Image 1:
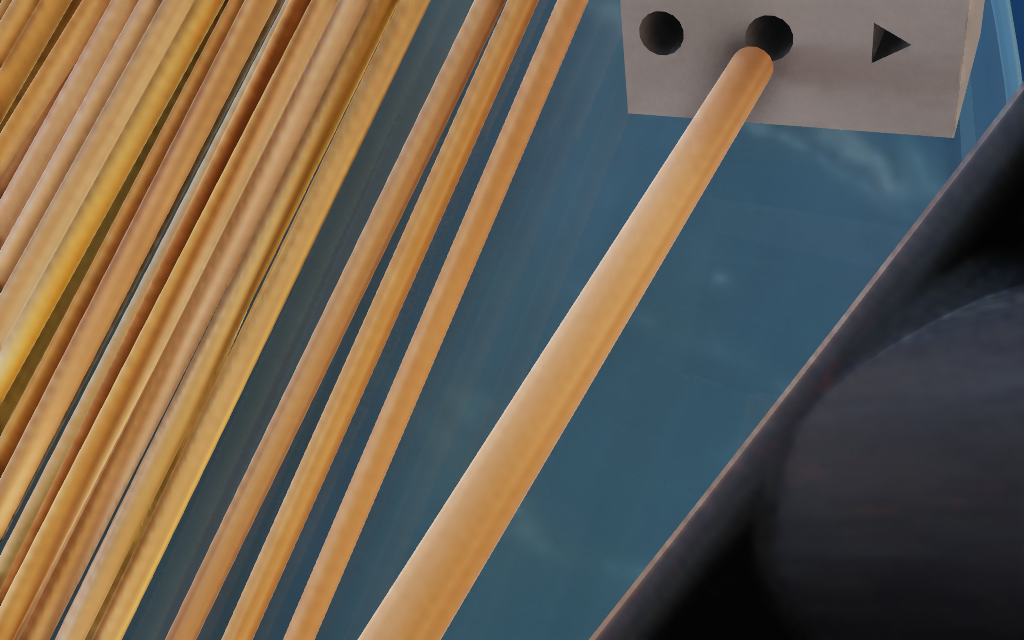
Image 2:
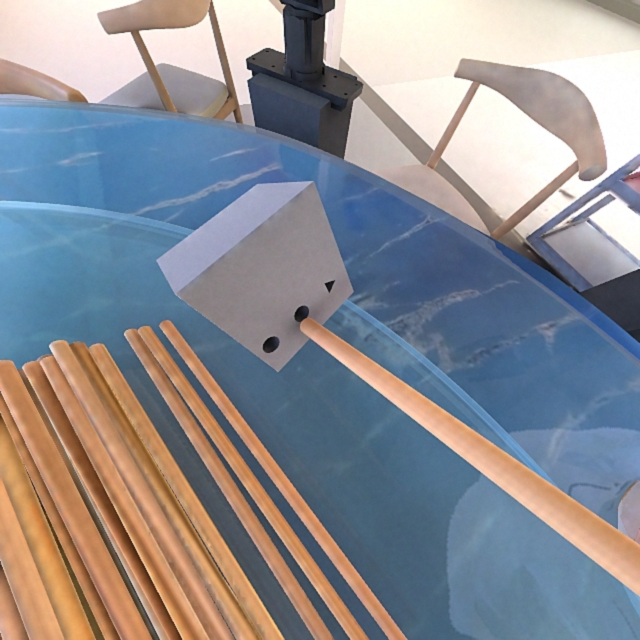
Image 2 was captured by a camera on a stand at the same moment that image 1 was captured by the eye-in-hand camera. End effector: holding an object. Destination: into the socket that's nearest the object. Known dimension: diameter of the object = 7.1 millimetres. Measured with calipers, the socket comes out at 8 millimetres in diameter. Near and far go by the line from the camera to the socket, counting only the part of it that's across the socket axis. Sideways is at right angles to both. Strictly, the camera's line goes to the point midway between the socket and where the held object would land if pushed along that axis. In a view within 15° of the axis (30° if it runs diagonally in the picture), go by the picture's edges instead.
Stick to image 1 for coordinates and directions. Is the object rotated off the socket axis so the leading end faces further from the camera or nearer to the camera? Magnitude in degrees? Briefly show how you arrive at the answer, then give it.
Leading end at (752, 65)
50 mm back along its center line: (657, 219)
If it were straight, that would be at (662, 218)
The difference has a component of 3.2 px further from the camera
At about 5.98 px/mm, that's 3.2 / 5.98 = 0.5 mm
Its rear end leans asin(0.5 / 50) = 1° that way, so its leading end points nearer to the camera
Final answer: Nearer, 1°

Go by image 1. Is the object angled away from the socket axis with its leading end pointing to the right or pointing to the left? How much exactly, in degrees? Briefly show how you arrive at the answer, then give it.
Leading end at (752, 65)
50 mm back along its center line: (657, 219)
If it were straight, that would be at (662, 218)
The difference has a component of 3.2 px to the left
At about 7.36 px/mm, that's 3.2 / 7.36 = 0.4 mm
Its rear end leans asin(0.4 / 50) = 0° that way
Final answer: 0°

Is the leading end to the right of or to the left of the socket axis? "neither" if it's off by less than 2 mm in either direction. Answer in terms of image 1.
neither

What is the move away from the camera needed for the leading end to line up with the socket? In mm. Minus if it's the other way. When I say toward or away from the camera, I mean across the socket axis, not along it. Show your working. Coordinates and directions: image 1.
Image 1: leading end at (752, 65), socket at (769, 38)
Image 2: leading end at (305, 324), socket at (301, 313)
Let g be the gap along the axis, d the offset away from image 1's camera, and s the offset to the right in image 1
s ≈ 0.0 mm
In image 1 it looks 5.0 mm out along the axis: 0.44 g + 0.9 d = 5.0
In image 2 it looks 4.1 mm out along the axis: 0.7 g + 0.52 d + 0.49 s = 4.1
Solving: g = 2.7 mm, d = 4.2 mm
Final answer: -4.2

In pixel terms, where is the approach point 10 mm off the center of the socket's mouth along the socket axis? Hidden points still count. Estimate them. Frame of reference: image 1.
(754, 63)

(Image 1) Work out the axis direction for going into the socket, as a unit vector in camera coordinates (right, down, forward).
[0.40, -0.58, 0.71]

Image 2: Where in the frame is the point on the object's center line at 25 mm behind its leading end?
(346, 354)

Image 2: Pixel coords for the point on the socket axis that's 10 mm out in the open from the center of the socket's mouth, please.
(316, 323)

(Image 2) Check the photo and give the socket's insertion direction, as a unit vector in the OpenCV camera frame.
[-0.64, -0.41, 0.65]

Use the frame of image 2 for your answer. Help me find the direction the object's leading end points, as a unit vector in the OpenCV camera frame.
[-0.64, -0.42, 0.64]

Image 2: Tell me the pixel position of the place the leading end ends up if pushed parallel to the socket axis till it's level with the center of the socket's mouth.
(302, 321)

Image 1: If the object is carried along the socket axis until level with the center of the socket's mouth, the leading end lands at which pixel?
(756, 58)

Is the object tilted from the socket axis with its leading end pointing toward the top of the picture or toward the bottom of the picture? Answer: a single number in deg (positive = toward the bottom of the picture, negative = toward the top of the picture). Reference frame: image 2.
-1

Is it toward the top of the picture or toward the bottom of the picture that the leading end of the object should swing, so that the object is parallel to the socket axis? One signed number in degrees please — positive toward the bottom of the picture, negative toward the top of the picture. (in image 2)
1

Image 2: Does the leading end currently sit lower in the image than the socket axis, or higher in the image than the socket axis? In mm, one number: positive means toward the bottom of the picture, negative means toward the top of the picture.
2.8

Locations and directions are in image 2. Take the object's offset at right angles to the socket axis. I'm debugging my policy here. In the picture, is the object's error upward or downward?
Downward
